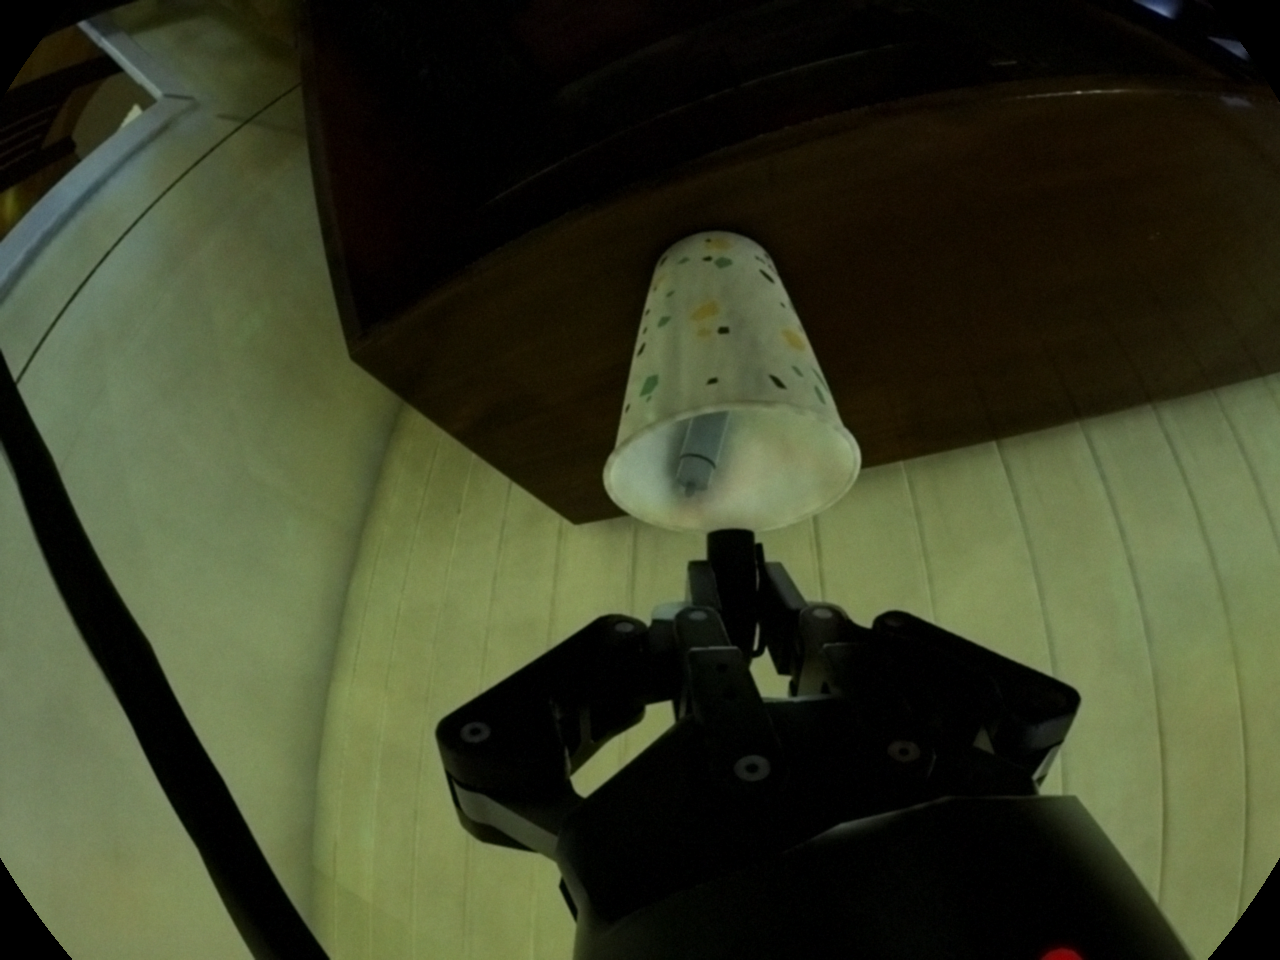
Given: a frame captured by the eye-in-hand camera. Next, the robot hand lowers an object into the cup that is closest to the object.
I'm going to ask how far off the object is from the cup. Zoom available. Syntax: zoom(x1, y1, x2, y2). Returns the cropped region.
zoom(550, 310, 940, 700)
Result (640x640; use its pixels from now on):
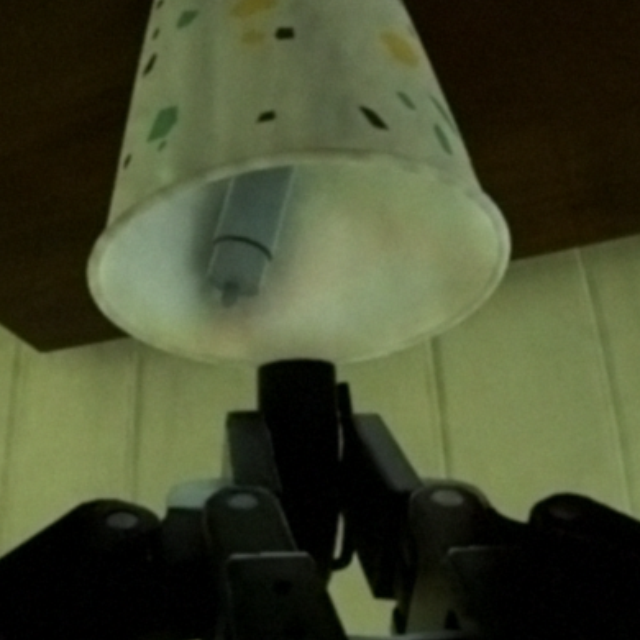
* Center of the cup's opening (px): (298,284)
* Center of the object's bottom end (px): (296,369)
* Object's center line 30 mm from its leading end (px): (300,510)
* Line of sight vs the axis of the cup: 61°
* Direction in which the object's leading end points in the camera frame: [0.02, -0.93, 0.37]
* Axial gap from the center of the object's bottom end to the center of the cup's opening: 15.4 mm
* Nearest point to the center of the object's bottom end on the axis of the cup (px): (301,350)
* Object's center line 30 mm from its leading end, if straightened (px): (299,506)
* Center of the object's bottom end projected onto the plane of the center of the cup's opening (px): (293,305)
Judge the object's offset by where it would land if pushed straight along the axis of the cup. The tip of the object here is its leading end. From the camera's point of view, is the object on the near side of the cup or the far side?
The far side.
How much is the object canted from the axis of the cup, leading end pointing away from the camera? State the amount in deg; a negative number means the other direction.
-8
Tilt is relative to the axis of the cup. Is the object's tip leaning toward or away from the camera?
It's leaning toward the camera.
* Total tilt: 8°
